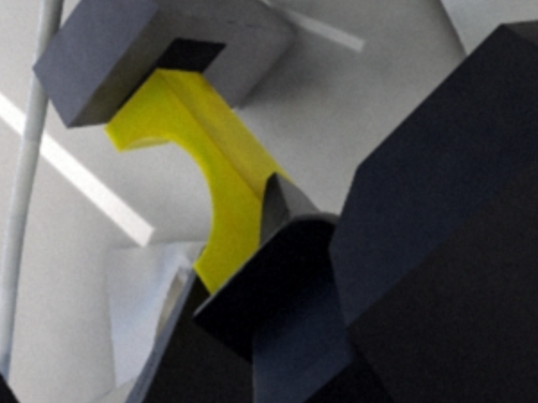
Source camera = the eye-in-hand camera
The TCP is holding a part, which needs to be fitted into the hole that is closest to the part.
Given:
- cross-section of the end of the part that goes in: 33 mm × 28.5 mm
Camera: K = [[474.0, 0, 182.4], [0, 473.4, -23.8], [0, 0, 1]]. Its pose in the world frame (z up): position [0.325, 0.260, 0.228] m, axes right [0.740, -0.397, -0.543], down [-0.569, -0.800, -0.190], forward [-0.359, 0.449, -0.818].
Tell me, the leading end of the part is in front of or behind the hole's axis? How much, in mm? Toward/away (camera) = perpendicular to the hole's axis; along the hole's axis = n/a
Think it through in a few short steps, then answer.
Leading end at (154, 98), hole at (175, 74)
Gap along the axis ≈ 1.4 mm
Pushed straight in, it lands at (152, 95)
Its miss has a component of 2.2 px away from the viewer
Scale that way ≈ 1.1 px/mm
Offset = 2.2 / 1.1 = 2.0 mm
Answer: Behind, 2.0 mm
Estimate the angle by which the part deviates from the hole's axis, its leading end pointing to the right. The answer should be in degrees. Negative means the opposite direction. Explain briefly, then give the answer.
Leading end at (154, 98)
50 mm back along its center line: (244, 218)
If it were straight, that would be at (243, 219)
The difference has a component of 1.4 px to the right
At about 3.29 px/mm, that's 1.4 / 3.29 = 0.4 mm
Its rear end leans asin(0.4 / 50) = 0° that way
Answer: 0
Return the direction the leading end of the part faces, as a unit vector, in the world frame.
[-0.27, 0.96, 0.02]
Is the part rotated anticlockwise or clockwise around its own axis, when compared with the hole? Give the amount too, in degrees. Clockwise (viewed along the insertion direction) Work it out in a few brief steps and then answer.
Across its leading end, its midline runs from (130, 125) to (178, 70)
Matched to the hole, that would run from (132, 125) to (177, 70)
So it's rolled about 4° clockwise
Answer: Clockwise, 4°
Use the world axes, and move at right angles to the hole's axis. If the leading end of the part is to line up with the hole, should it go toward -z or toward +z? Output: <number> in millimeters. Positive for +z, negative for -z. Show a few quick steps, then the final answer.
Move to the right ≈ 11.4 mm, along [0.86, 0.24, -0.45]
Move away from the viewer ≈ -2.0 mm, along [-0.43, -0.12, -0.89]
z: 11.4 × -0.45 + -2.0 × -0.89 = -3.4 mm
Answer: -3.4
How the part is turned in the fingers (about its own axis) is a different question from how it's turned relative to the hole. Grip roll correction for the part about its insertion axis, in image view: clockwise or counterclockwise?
counterclockwise
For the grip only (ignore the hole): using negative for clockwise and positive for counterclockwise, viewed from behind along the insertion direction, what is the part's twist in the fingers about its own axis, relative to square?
-4°
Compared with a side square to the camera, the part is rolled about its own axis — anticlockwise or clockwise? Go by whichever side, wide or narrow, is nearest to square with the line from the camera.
Anticlockwise
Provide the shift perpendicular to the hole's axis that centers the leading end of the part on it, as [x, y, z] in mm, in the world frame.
[10.6, 3.0, -3.4]
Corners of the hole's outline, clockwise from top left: (173, 37), (227, 43), (177, 103), (116, 108)
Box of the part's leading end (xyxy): [102, 68, 200, 127]
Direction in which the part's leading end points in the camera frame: [-0.59, -0.62, 0.52]
